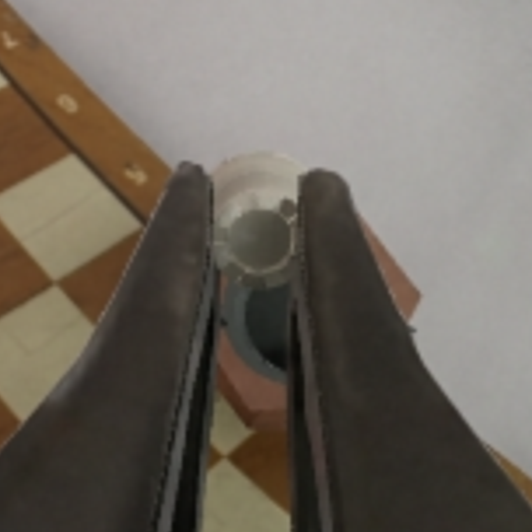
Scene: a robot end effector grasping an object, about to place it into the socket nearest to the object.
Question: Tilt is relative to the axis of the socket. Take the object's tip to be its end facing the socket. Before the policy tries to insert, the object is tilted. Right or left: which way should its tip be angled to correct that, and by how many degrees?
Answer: Right, 6 degrees
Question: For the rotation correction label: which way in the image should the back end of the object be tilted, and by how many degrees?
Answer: Left, 6°
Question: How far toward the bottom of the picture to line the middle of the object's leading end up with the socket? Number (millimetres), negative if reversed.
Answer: +9.4
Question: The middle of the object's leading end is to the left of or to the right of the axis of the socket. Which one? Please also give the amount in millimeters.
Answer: left, 3.0 mm
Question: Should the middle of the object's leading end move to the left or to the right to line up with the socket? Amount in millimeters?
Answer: right, 3.0 mm
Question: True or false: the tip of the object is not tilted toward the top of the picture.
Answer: False
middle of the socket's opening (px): (302, 308)
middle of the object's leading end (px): (260, 216)
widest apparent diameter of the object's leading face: 135 px
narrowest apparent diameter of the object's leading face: 130 px
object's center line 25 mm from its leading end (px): (260, 240)
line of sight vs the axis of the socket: 7°
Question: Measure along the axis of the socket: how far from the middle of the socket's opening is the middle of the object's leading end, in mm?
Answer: Hard to tell when looking along the axis: roughly 29 to 46 mm. A side view would help.
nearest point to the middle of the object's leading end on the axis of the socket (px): (283, 283)
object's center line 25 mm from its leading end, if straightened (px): (234, 173)
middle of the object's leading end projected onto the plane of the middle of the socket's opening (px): (283, 255)
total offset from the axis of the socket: 9.9 mm
